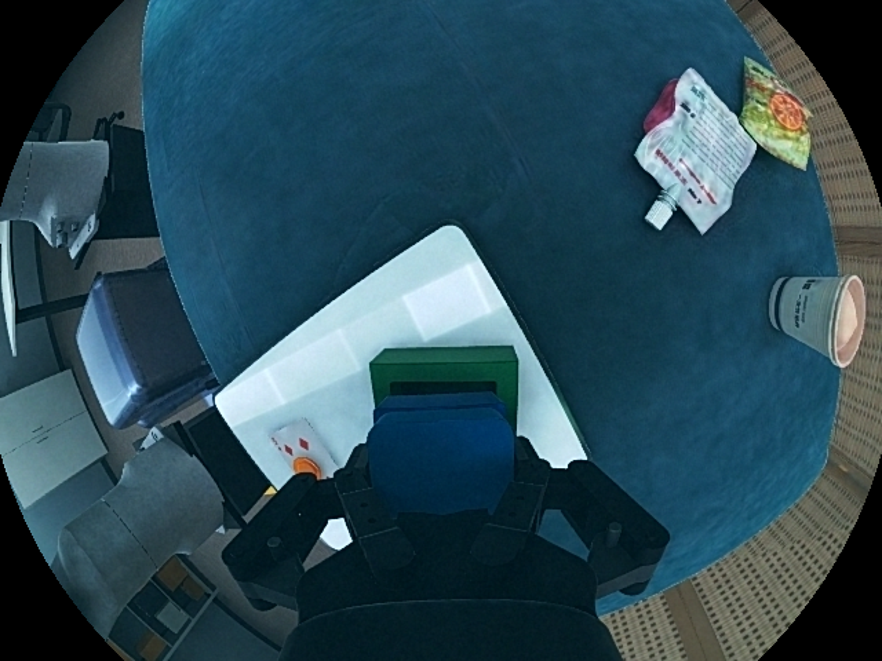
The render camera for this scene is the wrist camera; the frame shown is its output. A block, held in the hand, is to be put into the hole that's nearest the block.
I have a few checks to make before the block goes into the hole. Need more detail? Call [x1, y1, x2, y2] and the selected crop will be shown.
[310, 330, 590, 610]
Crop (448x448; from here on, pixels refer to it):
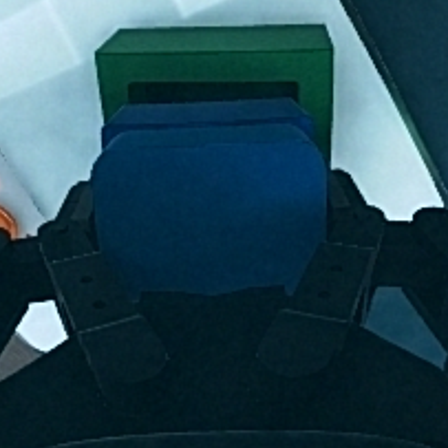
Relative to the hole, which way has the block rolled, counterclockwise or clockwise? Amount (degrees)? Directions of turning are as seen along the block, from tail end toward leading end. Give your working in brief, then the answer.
Across its leading end, its midline runs from [127, 185] to [294, 177]
Matched to the hole, that would run from [127, 185] to [294, 178]
So it's rolled about 0°
Answer: 0 degrees
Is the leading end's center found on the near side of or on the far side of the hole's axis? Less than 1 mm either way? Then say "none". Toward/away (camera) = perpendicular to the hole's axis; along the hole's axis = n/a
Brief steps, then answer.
Leading end at [211, 183], hole at [215, 158]
Gap along the axis ≈ 18.3 mm
Pushed straight in, it lands at [216, 158]
Its miss has a component of 0.4 px to the far side
Scale that way ≈ 2.08 px/mm
Offset = 0.4 / 2.08 = 0.2 mm
Answer: none
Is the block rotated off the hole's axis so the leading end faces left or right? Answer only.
left
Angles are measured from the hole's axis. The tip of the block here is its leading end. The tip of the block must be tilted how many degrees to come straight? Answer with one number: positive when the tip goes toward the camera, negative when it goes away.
+16°
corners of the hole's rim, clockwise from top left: [126, 82], [299, 80], [297, 222], [145, 219]
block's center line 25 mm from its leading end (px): [211, 207]
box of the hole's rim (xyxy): [126, 80, 299, 222]
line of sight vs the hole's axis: 31 degrees
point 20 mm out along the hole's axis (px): [209, 185]
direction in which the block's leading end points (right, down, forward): [0.00, 0.03, 1.00]
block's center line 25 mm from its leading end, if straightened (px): [201, 223]
